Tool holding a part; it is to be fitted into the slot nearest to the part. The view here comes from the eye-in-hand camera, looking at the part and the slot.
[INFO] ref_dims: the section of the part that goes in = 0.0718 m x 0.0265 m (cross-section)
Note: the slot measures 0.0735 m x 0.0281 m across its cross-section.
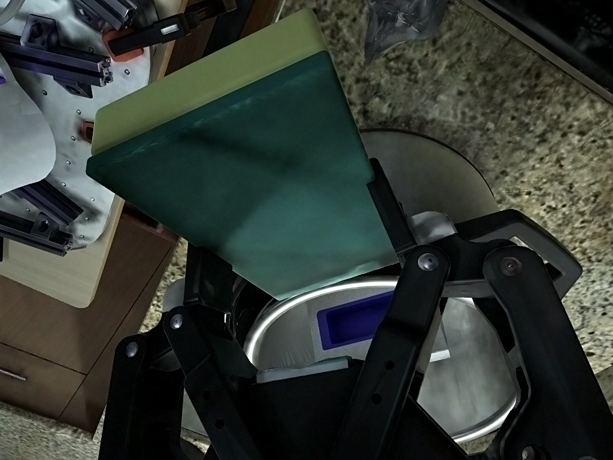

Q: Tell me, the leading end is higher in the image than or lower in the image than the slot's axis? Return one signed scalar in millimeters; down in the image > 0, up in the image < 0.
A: -1

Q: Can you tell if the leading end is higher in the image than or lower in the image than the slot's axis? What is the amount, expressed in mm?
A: Higher, 1 mm

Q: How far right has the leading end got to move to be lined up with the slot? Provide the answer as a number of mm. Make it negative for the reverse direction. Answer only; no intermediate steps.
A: -10

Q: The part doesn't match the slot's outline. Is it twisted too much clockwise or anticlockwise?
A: anticlockwise

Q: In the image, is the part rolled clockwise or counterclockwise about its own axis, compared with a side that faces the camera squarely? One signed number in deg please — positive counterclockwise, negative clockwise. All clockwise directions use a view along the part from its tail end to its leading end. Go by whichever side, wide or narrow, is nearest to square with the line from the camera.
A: -22.1
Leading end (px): (334,260)
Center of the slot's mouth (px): (369,317)
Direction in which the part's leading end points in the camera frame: [0.34, 0.42, 0.84]
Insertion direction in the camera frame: [0.36, 0.41, 0.84]

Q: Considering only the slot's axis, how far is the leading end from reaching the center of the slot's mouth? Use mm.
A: Can't tell exactly at this size: probably 115 to 150 mm. A closer look would help.
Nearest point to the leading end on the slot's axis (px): (316,264)
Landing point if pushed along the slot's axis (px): (381,315)
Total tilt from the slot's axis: 0.8 degrees
